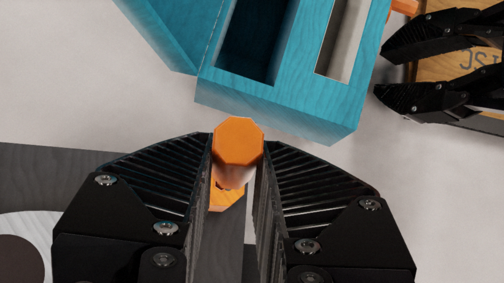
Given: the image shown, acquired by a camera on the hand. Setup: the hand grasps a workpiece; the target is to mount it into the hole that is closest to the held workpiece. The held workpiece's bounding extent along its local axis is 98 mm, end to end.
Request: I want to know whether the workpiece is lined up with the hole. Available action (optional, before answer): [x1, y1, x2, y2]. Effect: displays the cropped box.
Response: [170, 130, 270, 230]
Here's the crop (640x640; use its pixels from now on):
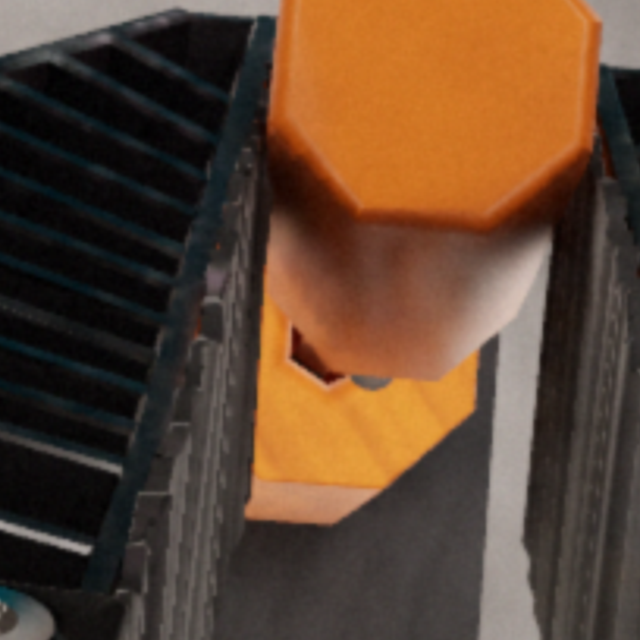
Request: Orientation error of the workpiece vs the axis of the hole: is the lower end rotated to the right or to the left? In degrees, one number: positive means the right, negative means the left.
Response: 4
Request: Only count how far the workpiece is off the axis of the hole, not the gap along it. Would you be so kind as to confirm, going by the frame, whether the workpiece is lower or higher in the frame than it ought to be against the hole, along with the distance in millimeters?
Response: Lower, 4.1 mm
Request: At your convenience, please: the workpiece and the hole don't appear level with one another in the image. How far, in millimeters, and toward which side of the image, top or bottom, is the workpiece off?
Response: Toward the bottom, 4.1 mm
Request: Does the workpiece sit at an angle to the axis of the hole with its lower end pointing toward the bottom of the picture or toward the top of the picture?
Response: Down
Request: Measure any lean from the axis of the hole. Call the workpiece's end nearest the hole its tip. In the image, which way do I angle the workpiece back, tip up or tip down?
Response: Tip up
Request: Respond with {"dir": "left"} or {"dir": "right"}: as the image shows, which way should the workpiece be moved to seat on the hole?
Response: {"dir": "left"}
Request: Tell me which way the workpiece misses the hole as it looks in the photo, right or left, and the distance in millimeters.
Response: Right, 1.2 millimeters
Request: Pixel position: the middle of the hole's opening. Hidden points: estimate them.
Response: (332, 336)
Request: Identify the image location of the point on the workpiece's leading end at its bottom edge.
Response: (371, 393)
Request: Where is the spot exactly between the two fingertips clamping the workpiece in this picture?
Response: (407, 294)
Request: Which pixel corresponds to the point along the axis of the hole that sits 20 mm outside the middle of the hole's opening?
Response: (357, 304)
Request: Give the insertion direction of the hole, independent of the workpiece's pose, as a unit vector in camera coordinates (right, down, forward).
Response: [-0.14, 0.18, 0.97]
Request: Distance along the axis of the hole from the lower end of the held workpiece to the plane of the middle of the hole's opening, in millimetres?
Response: Hard to tell from nearly end-on: probably 0 to 24 mm. A look from the side would settle it.
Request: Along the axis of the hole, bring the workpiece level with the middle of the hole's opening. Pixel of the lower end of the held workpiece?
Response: (348, 392)
